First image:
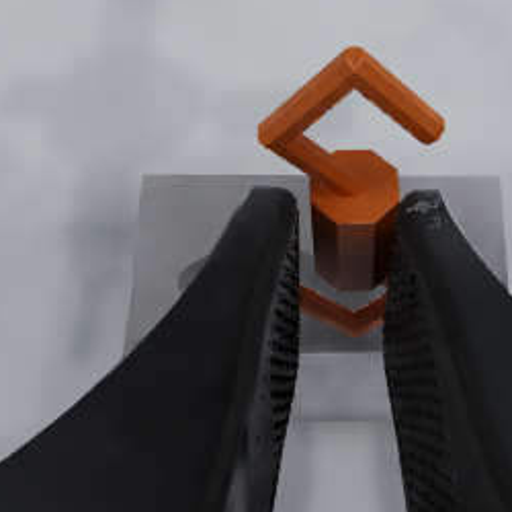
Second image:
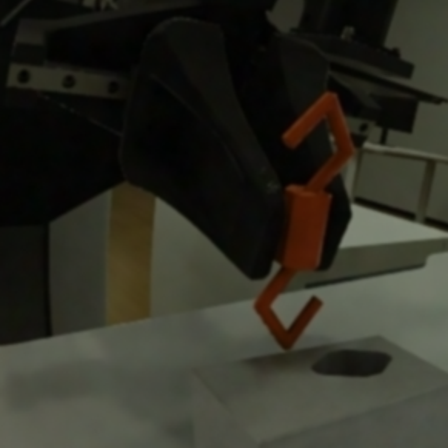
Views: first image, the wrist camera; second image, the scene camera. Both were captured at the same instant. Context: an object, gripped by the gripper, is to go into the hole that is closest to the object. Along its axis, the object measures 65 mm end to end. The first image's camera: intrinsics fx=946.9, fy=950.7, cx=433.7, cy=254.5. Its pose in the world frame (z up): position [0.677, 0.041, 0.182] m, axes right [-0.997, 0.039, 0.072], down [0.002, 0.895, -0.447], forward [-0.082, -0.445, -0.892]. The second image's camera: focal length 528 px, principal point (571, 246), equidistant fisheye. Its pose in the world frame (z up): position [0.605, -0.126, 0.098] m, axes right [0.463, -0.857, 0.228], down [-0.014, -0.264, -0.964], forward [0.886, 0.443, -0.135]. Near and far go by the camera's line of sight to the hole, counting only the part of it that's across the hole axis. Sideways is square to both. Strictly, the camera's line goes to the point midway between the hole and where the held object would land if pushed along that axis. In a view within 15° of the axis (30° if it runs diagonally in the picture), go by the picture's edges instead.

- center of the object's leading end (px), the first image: (354, 330)
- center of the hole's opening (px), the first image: (259, 281)
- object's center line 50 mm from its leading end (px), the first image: (354, 143)
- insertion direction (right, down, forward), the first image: [-0.07, 0.45, 0.89]
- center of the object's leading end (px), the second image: (285, 349)
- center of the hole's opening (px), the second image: (353, 362)
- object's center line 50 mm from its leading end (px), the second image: (316, 156)
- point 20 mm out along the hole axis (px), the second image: (362, 292)
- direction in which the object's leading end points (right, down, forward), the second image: [-0.28, 0.95, 0.16]
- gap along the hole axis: 2.4 mm
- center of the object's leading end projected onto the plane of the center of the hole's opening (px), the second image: (285, 357)
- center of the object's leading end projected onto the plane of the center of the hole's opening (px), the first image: (354, 335)
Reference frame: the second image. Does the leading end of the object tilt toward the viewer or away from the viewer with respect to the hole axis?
away
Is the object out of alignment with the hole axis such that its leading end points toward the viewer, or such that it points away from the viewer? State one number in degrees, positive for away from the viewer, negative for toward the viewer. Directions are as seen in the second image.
3
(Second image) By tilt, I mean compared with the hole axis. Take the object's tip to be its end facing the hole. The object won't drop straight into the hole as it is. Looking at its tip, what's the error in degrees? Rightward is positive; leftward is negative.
-2°
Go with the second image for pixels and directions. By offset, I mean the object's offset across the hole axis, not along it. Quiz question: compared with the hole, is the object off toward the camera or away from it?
Toward it
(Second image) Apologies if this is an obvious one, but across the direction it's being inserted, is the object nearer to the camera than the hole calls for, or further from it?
nearer
